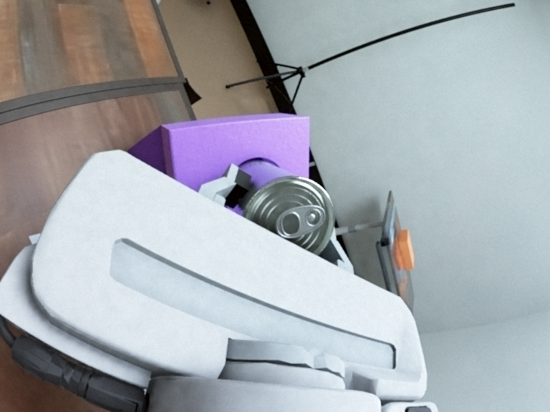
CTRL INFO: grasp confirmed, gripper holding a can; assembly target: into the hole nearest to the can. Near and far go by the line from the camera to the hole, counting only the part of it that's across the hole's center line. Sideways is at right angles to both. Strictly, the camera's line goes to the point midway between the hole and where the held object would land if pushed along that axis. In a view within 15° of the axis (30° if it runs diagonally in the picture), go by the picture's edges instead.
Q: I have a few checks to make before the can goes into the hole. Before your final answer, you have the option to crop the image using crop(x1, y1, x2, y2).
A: crop(230, 100, 410, 280)
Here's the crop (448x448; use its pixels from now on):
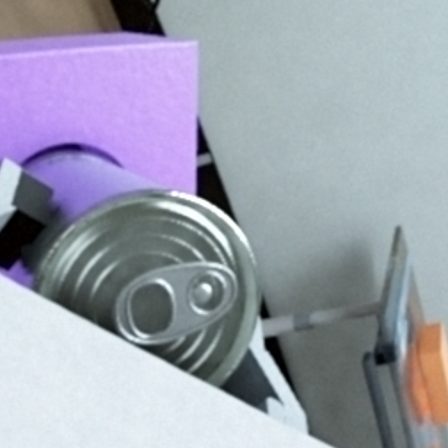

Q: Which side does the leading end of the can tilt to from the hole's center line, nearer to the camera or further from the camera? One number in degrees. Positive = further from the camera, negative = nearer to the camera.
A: 16

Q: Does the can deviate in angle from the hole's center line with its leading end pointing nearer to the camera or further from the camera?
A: further

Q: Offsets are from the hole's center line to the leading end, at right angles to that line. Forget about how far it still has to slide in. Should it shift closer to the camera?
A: No

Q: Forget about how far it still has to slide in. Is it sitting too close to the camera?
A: Yes
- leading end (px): (69, 230)
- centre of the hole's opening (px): (65, 225)
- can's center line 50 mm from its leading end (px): (106, 268)
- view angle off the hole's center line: 32°
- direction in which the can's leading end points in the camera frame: [-0.26, -0.25, 0.93]
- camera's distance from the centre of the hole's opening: 23.9 cm
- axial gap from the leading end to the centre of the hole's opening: 7.9 mm
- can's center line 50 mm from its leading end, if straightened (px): (150, 284)
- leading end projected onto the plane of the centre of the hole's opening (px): (59, 223)
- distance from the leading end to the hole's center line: 2.6 mm
